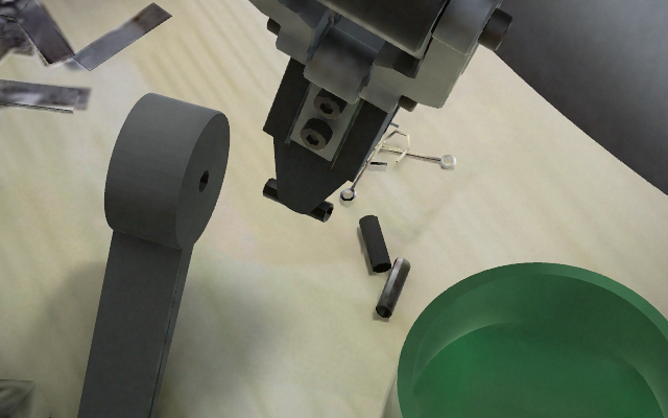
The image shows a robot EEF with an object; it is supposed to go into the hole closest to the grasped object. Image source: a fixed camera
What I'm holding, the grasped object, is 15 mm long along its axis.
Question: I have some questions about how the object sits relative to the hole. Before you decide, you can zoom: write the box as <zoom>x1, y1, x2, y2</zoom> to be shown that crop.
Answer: <zoom>120, 40, 370, 290</zoom>
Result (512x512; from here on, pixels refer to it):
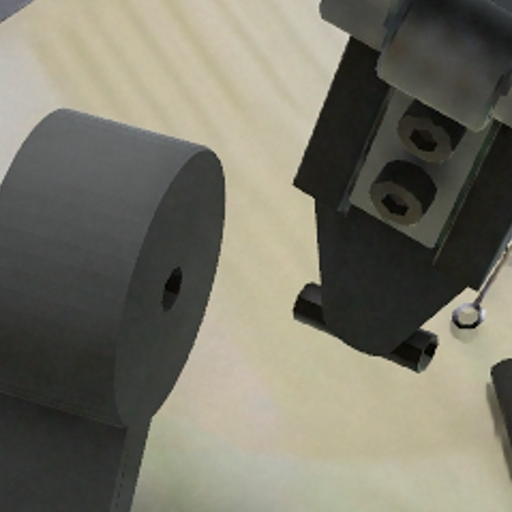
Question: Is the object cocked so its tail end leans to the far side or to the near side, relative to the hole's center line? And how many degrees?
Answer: 4° to the near side
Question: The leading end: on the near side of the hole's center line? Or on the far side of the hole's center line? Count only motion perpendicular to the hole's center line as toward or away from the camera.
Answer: Near side
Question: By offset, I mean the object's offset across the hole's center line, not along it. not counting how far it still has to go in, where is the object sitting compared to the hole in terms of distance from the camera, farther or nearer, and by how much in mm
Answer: nearer, 7.7 mm
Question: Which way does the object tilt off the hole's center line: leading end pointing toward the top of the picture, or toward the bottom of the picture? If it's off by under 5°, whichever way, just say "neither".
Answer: Up
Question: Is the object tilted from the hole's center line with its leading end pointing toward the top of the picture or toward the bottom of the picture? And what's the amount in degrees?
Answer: 7° up
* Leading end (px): (303,300)
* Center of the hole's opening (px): (172,289)
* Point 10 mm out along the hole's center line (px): (257,313)
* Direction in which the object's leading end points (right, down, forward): [-0.89, -0.38, 0.25]
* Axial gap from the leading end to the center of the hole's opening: 16.4 mm
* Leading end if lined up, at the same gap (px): (312,329)
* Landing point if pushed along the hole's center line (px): (159,259)
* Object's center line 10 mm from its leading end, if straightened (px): (392,325)
